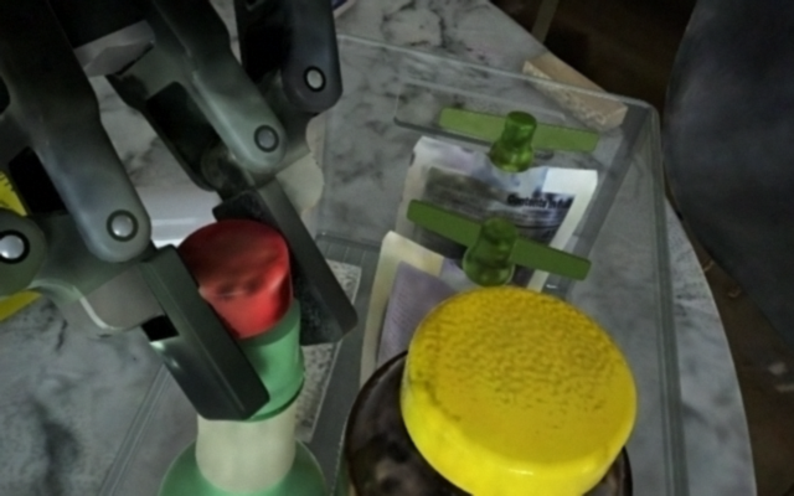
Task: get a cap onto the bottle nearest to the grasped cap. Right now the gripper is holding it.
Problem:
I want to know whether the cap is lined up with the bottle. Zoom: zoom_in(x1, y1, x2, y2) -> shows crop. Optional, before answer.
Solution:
zoom_in(130, 230, 340, 440)
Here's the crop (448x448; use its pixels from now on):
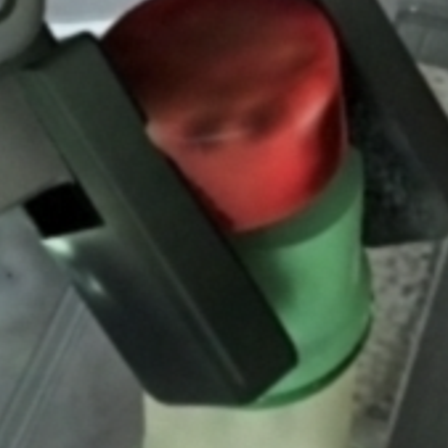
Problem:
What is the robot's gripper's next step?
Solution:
Tilt the cap's top 7.6 degrees right and 7.2 degrees closer to the camera, pivoting on its leading end. Move the cap 3 mm right. Then guide it straight on.
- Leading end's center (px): [229, 149]
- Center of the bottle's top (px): [256, 166]
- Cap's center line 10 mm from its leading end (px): [216, 72]
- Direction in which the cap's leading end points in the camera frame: [0.01, 0.78, 0.63]
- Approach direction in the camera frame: [-0.14, 0.70, 0.70]
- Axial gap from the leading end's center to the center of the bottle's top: 3 mm
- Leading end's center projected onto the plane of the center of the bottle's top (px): [229, 168]
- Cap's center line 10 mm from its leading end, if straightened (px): [229, 81]
